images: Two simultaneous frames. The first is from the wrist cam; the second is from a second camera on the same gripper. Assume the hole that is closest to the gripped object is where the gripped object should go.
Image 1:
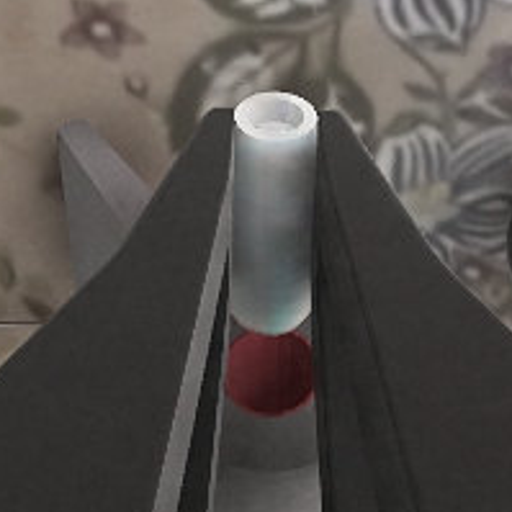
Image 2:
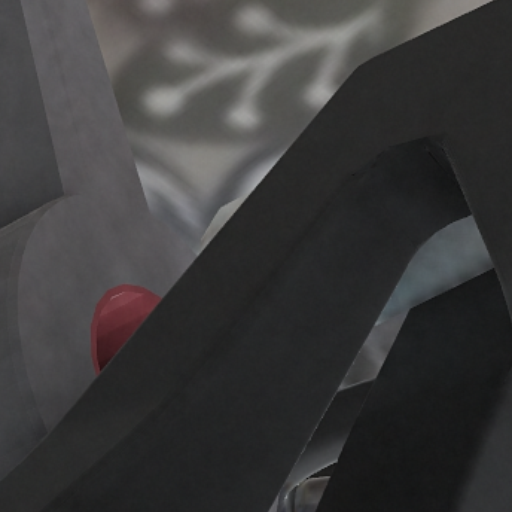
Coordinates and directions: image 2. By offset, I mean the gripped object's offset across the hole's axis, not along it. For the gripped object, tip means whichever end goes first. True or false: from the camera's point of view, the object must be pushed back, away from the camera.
False
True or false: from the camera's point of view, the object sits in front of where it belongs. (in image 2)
False
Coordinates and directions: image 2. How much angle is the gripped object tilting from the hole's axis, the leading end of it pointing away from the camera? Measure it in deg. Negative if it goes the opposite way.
-3
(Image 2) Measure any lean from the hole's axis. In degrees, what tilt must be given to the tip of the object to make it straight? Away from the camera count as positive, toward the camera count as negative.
+3°
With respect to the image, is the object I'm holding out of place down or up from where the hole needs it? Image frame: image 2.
up
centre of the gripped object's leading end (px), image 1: [269, 305]
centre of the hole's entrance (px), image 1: [270, 369]
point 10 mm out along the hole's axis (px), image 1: [271, 311]
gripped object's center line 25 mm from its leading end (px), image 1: [274, 139]
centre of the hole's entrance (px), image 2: [158, 378]
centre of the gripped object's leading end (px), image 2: [244, 293]
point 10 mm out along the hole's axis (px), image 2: [286, 316]
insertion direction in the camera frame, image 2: [-0.81, 0.44, 0.39]
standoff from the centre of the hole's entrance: 6.4 mm
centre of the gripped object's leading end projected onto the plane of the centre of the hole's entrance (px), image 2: [165, 332]
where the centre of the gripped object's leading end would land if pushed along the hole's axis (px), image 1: [269, 341]
